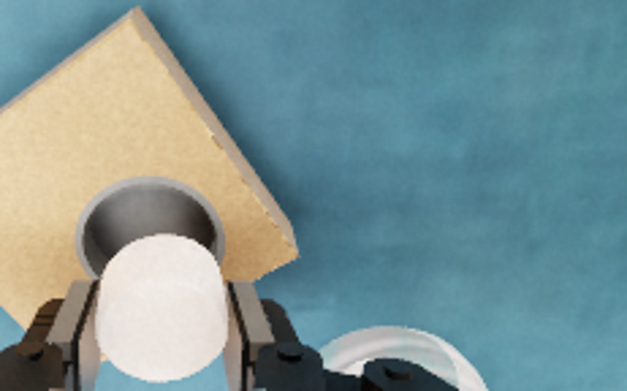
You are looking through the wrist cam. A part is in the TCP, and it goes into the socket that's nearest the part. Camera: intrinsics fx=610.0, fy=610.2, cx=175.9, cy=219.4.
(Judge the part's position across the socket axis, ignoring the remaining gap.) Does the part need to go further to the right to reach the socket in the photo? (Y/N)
N

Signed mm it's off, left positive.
-5 mm

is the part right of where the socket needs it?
yes

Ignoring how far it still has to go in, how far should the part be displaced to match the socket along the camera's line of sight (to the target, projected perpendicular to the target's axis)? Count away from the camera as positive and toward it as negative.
-6 mm

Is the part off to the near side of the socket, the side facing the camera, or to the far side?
far

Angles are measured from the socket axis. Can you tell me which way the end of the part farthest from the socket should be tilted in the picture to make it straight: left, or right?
Left

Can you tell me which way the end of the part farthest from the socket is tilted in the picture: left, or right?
Right
